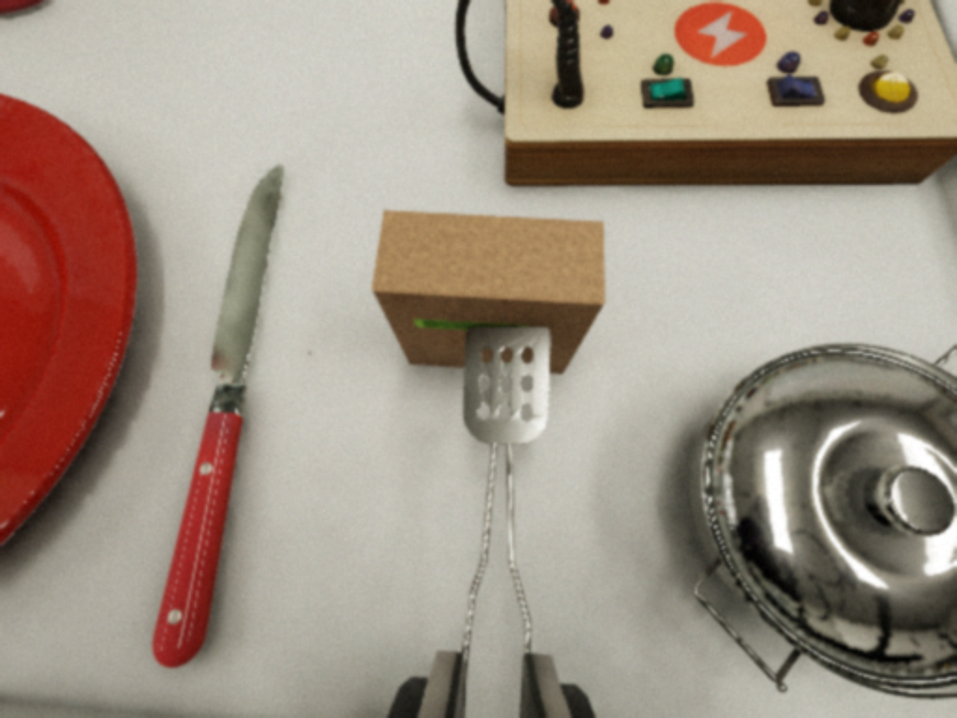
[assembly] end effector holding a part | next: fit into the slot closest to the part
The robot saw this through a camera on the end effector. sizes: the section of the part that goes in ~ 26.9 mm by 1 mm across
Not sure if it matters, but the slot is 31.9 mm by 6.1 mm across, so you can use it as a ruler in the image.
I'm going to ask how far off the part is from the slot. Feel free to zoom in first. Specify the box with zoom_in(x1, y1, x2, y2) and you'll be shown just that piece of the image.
zoom_in(300, 210, 720, 630)
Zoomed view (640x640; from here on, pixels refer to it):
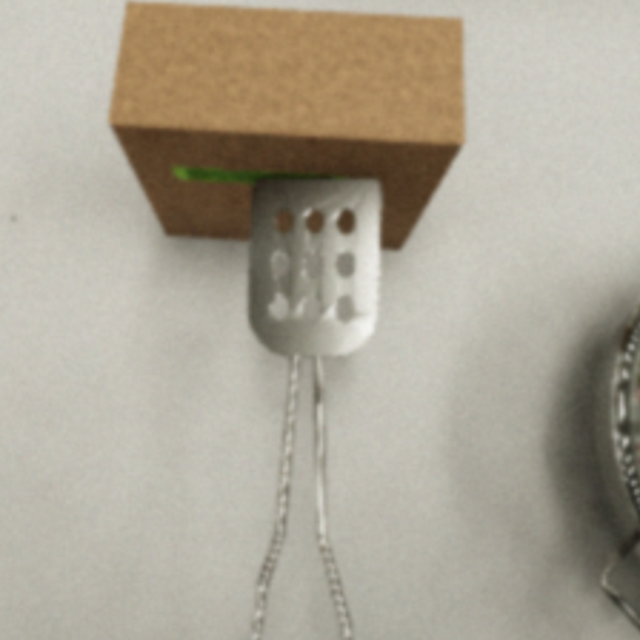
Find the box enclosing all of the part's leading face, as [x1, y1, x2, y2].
[254, 177, 380, 179]
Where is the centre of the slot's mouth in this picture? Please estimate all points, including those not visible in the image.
(260, 177)
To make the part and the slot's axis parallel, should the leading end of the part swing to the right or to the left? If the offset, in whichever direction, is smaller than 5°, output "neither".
neither
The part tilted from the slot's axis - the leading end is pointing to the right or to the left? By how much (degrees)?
0°
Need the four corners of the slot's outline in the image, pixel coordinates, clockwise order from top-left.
(184, 167), (337, 176), (334, 187), (187, 178)
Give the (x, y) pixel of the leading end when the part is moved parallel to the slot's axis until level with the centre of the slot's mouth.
(316, 176)
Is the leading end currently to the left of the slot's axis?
No
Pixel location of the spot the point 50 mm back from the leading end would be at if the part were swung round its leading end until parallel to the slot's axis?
(303, 426)
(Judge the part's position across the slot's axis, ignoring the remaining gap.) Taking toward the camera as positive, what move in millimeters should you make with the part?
-2.8 mm
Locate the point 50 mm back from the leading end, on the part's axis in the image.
(305, 426)
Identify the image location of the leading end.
(316, 178)
